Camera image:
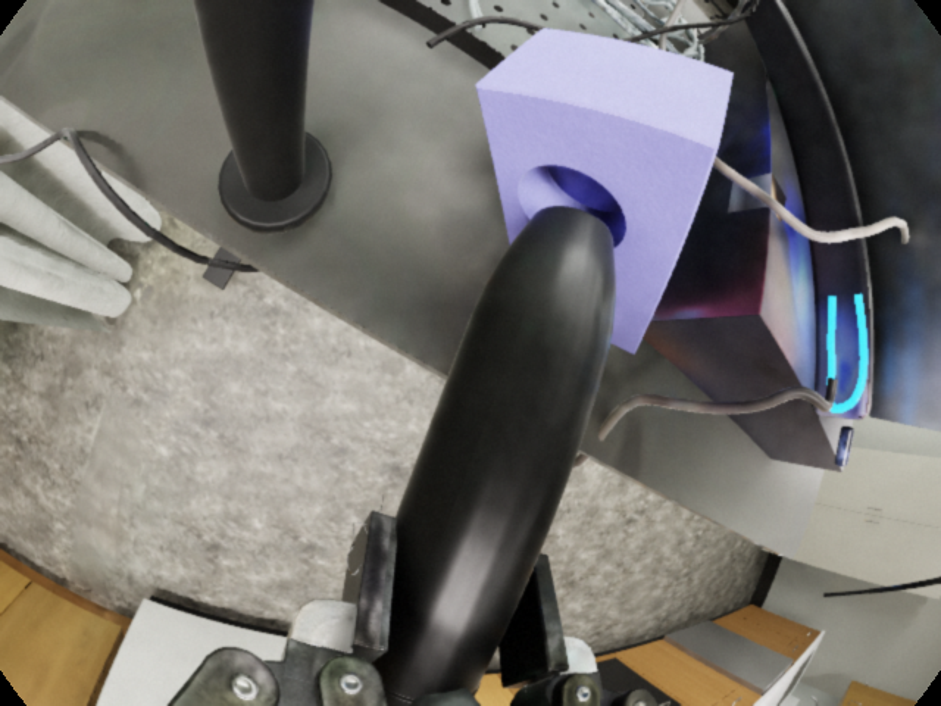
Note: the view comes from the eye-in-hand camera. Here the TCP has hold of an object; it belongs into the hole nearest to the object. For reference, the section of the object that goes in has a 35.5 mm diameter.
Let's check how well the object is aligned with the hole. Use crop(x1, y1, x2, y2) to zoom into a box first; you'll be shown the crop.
crop(310, 50, 860, 600)
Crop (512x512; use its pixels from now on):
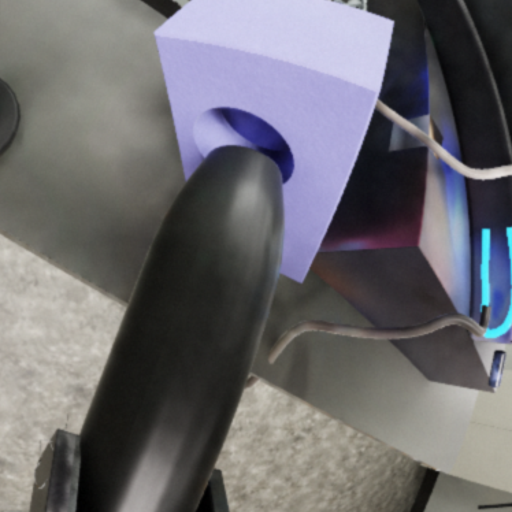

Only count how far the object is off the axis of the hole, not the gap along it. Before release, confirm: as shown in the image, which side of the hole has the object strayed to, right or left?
Right

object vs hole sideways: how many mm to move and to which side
3.4 mm, left

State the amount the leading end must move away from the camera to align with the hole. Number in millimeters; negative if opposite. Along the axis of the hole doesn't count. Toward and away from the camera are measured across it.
3.9

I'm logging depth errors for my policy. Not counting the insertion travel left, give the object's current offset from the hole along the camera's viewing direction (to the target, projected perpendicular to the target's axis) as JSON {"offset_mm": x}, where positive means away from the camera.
{"offset_mm": -3.9}

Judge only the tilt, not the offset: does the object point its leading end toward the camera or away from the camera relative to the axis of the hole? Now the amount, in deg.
toward, 4.2°

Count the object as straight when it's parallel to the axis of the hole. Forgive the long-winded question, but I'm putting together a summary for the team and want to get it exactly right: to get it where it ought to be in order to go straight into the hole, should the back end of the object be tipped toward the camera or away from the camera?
Toward

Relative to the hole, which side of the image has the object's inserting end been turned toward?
Left

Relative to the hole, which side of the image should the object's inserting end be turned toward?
Right
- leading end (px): (245, 165)
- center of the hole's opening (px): (242, 150)
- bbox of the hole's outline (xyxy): [193, 107, 294, 188]
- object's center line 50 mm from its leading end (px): (197, 312)
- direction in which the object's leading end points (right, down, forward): [0.34, -0.92, 0.16]
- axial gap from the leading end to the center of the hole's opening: 7.9 mm
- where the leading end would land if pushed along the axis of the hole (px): (254, 149)
